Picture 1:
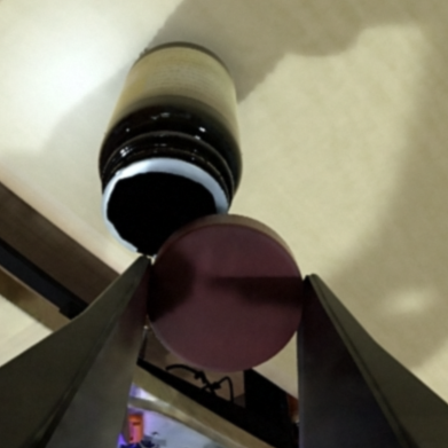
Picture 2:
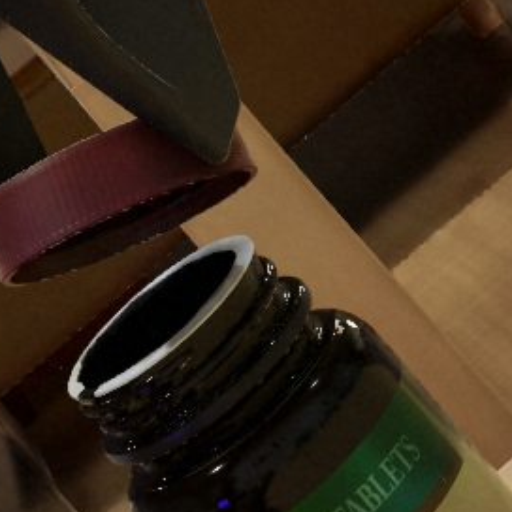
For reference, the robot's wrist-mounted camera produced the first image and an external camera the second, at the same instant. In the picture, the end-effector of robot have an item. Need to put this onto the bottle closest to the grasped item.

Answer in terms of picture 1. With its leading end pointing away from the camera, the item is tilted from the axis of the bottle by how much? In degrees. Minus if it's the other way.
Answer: 27
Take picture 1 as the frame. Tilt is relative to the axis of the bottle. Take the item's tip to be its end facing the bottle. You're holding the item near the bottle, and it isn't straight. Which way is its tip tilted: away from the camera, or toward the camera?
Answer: away
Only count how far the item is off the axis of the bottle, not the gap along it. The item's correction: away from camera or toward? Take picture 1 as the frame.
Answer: Toward the camera.
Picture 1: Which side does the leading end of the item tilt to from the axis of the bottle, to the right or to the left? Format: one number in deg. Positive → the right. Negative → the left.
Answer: 3
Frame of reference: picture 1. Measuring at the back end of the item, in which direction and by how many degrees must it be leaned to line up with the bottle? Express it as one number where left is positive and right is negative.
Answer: -3°
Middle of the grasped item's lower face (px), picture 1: (225, 288)
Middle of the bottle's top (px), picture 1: (164, 214)
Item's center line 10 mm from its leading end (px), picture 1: (225, 301)
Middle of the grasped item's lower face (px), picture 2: (130, 228)
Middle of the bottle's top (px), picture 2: (158, 314)
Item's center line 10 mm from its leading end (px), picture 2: (102, 166)
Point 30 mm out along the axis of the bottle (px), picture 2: (30, 168)
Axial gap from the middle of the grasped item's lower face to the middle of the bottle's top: 18 mm
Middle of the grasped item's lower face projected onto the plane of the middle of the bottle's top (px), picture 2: (208, 317)
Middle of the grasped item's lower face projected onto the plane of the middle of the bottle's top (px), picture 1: (223, 244)
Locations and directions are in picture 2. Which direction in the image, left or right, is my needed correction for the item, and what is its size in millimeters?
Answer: Left, 5 mm
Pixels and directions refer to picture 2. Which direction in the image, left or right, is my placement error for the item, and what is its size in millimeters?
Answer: Right, 5 mm
